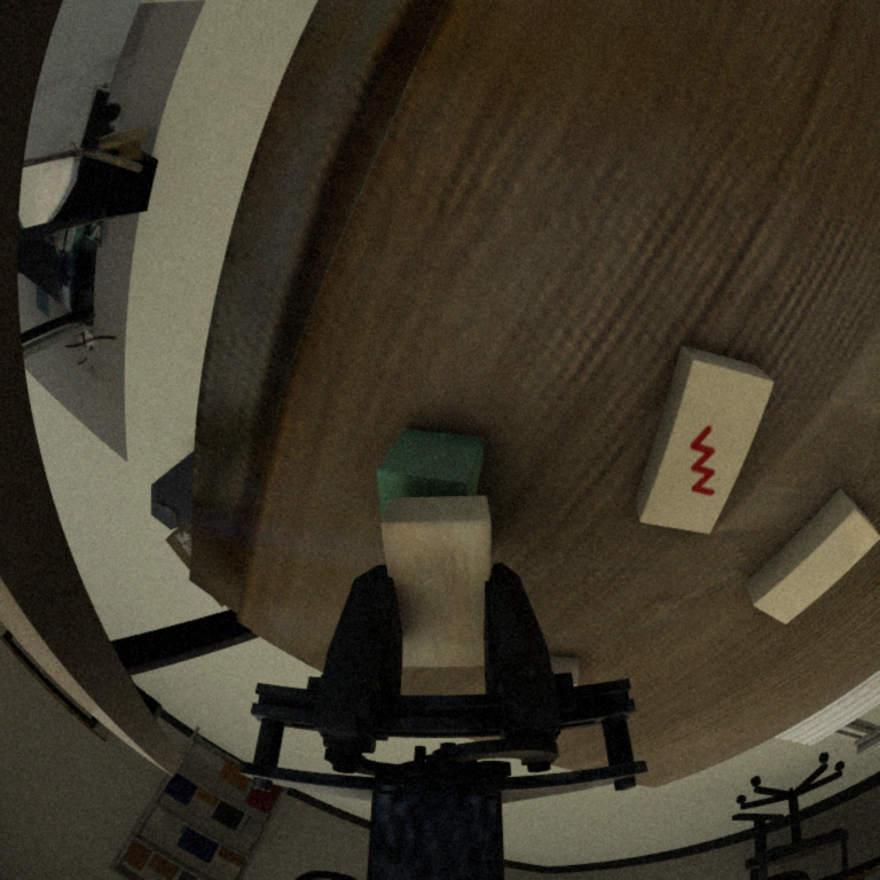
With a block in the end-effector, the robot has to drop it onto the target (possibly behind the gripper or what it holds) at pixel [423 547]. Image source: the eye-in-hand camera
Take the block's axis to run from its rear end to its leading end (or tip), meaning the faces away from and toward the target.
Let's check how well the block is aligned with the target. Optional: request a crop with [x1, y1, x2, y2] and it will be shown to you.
[310, 330, 640, 660]
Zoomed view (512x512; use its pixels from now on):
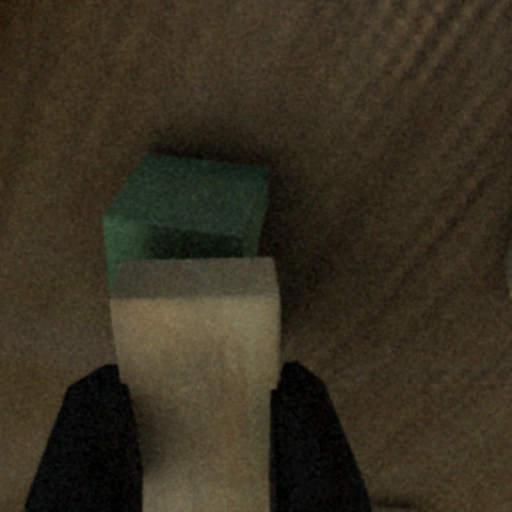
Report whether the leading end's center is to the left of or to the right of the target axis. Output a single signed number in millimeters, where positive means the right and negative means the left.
9.6
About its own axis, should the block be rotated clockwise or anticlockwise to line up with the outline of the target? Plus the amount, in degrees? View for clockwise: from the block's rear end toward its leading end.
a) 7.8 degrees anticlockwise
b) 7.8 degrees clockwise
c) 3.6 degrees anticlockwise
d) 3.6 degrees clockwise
d
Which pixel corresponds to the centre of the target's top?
[175, 337]
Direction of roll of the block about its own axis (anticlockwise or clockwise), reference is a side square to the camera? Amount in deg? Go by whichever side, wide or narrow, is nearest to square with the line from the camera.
3.8 degrees anticlockwise
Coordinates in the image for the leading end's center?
[205, 381]
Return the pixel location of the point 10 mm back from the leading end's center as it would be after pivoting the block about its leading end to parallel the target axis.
[192, 415]
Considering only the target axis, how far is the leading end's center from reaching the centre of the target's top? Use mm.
11.0 mm
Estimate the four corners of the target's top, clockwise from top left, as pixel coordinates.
[99, 215], [246, 237], [237, 434], [122, 410]
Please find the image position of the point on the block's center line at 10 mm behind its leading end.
[204, 412]
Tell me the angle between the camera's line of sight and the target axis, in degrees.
46.4
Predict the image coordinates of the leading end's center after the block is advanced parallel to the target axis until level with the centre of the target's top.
[217, 346]
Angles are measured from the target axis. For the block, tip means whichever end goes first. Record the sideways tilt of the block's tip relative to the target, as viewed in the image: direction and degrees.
Left, 10.6°
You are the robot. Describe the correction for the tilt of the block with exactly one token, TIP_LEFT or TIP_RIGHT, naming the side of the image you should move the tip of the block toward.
TIP_RIGHT
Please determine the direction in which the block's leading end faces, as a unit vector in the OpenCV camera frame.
[0.02, -0.35, 0.94]
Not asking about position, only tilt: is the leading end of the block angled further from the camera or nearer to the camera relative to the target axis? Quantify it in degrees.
12.2 degrees further
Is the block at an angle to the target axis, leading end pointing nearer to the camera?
no
